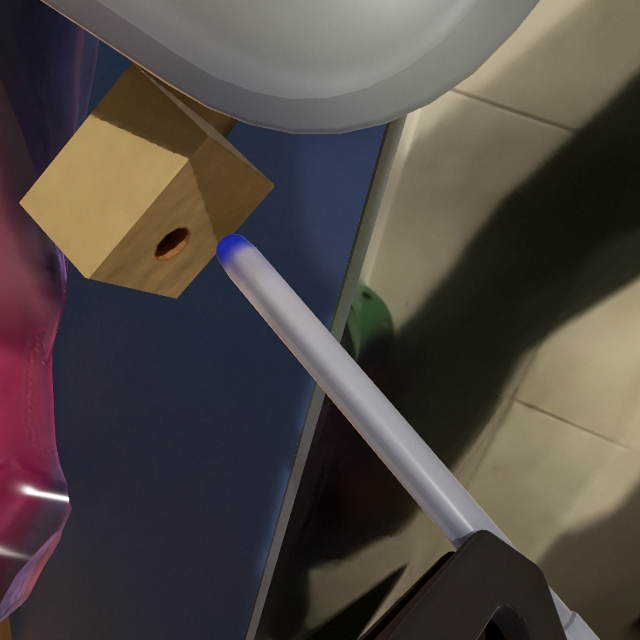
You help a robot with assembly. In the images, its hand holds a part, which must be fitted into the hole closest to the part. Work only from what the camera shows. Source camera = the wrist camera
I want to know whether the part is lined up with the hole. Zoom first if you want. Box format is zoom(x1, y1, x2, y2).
zoom(140, 140, 340, 340)
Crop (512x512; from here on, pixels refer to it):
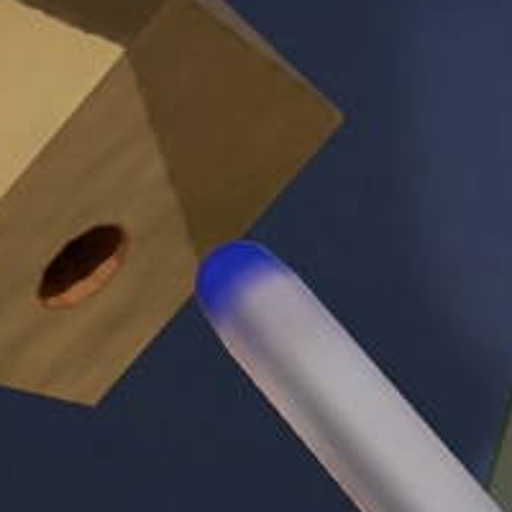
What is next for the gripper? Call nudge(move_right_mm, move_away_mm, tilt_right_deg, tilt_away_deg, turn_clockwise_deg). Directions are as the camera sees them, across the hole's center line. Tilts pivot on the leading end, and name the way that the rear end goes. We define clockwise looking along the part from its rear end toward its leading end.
nudge(-8.9, -0.1, 4, 0, 0)
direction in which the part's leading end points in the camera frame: [-0.63, -0.73, 0.27]
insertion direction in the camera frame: [-0.68, -0.68, 0.27]
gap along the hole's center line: 9 mm
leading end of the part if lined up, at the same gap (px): (146, 332)
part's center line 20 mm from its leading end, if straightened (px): (371, 415)
